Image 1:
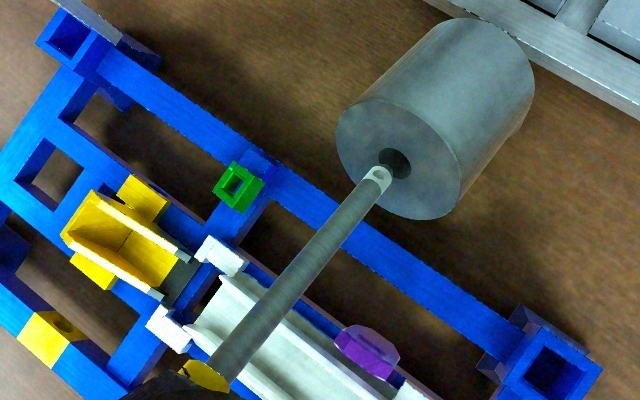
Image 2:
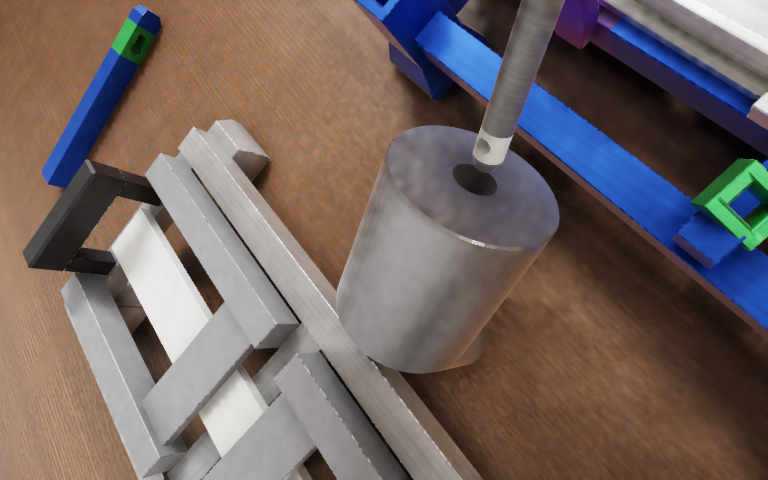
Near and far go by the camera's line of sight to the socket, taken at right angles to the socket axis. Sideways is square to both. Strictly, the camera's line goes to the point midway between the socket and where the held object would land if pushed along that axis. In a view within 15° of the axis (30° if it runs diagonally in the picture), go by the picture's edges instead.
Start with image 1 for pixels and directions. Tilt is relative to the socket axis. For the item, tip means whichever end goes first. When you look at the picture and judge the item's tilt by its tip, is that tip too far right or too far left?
The tip is too far left.

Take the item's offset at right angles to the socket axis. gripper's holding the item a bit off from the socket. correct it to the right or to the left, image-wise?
to the right

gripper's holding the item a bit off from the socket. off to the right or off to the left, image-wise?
to the left

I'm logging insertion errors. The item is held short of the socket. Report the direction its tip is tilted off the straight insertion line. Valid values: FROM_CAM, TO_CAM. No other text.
FROM_CAM
